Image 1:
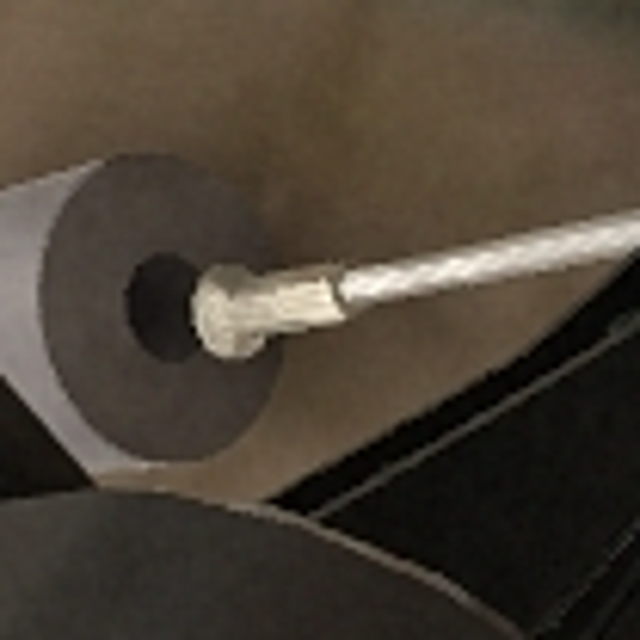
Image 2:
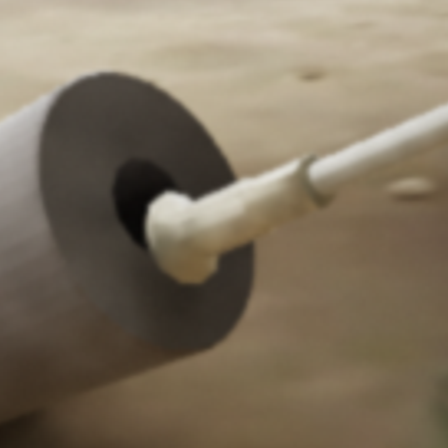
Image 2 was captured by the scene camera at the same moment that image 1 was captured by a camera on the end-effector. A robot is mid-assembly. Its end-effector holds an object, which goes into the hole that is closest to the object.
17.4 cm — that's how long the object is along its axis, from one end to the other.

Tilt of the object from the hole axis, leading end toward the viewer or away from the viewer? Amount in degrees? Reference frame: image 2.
Toward, 1 degree

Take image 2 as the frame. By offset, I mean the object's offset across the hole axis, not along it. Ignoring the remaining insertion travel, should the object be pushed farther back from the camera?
Yes.

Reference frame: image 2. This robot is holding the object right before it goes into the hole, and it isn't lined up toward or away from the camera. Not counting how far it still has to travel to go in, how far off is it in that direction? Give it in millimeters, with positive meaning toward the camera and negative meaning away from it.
+2.3 mm

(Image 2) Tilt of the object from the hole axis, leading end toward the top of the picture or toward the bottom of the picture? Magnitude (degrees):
0 degrees
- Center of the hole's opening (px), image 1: [169, 307]
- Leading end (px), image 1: [219, 314]
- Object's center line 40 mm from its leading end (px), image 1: [539, 250]
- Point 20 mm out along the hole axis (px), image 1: [311, 282]
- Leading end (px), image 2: [168, 244]
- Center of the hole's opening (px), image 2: [151, 207]
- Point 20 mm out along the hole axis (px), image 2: [308, 133]
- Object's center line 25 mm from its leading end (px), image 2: [380, 153]
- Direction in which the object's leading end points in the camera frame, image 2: [-0.58, 0.36, 0.73]
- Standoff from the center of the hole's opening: 1.7 mm
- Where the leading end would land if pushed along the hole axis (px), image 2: [155, 249]
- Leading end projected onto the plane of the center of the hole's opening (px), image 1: [207, 316]

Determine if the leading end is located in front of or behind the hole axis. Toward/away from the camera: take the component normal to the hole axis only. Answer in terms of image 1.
Behind

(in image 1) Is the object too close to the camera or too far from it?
Too far

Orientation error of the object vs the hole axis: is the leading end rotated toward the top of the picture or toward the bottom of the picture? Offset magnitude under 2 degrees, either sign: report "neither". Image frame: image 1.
neither

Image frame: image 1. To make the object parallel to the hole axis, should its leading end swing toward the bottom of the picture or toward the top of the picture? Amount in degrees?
Up, 1 degree
